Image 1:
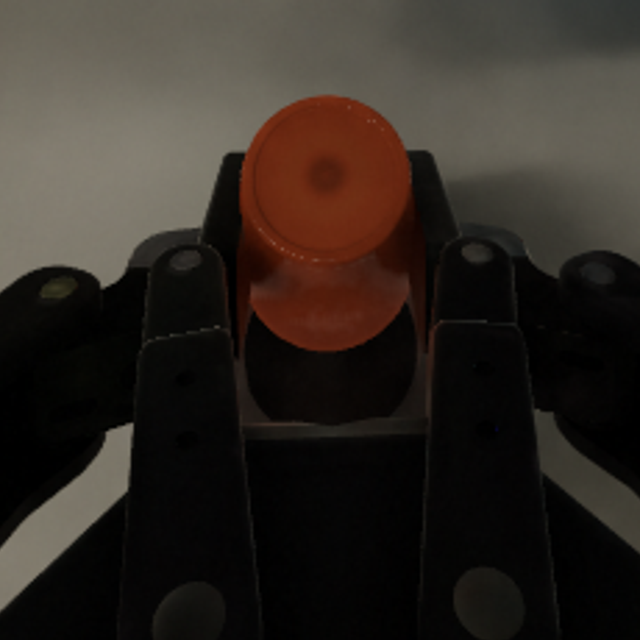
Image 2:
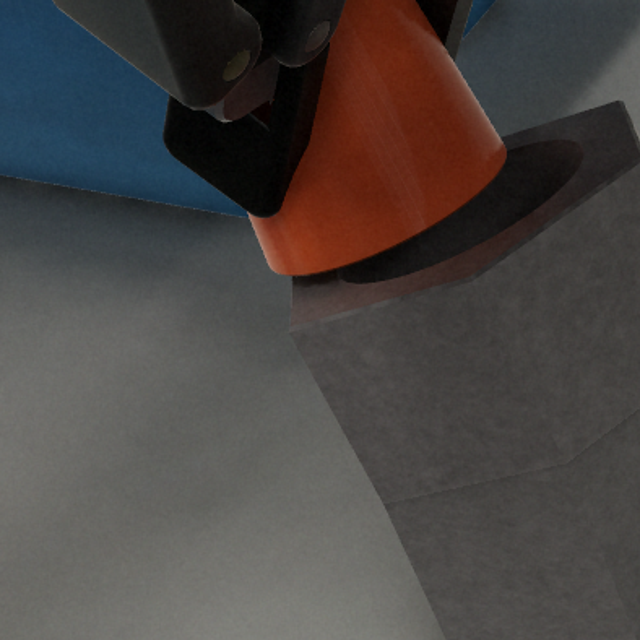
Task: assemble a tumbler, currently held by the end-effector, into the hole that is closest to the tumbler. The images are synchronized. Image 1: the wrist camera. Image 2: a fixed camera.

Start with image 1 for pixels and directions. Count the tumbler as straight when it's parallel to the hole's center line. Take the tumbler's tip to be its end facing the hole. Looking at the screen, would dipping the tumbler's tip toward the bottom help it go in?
Yes

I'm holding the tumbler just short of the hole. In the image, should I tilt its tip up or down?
Down

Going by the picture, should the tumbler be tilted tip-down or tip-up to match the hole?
tip-down

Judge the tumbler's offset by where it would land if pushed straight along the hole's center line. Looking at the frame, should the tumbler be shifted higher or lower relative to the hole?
Lower

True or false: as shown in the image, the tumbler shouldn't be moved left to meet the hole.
True

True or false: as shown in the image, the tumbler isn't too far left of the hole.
False

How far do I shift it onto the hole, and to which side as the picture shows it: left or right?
0.9 mm to the right
